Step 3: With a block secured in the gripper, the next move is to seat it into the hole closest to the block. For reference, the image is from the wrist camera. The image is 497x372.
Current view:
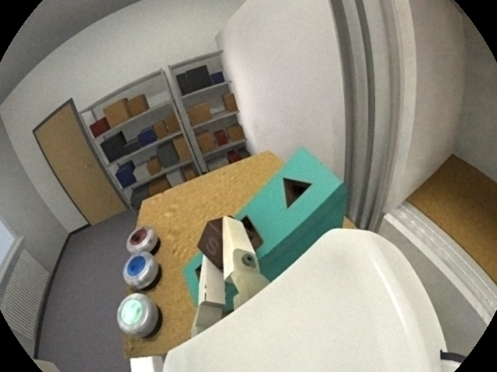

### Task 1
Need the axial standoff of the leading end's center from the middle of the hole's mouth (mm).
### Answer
7.6 mm

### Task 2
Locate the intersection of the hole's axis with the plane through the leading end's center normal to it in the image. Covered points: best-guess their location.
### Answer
(237,238)

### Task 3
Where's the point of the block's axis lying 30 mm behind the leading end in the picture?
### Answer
(214,246)

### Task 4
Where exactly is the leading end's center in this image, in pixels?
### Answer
(235,236)

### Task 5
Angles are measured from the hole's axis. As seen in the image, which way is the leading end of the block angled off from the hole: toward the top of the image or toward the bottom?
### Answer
top

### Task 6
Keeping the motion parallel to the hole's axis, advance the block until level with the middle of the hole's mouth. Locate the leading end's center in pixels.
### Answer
(240,237)

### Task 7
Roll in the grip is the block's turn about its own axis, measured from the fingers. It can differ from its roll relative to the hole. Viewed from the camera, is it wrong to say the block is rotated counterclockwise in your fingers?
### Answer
No

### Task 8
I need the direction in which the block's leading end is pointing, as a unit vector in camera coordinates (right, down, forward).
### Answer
[0.54, -0.05, 0.84]

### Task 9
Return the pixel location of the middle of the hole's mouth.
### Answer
(242,239)

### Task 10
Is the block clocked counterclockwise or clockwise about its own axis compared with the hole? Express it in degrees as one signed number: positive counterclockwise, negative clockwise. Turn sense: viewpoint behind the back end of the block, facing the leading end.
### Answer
10

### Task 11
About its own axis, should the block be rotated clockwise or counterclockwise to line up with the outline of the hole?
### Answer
clockwise

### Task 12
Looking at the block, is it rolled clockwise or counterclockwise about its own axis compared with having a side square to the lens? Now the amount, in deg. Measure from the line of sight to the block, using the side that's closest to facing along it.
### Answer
counterclockwise, 30°

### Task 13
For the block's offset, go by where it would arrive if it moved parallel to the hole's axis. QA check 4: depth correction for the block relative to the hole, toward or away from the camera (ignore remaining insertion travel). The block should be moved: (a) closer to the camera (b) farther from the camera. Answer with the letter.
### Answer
a

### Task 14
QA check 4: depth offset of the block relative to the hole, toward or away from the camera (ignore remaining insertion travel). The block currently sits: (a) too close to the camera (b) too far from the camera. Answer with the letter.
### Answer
b

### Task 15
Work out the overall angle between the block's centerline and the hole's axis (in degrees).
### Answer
22°
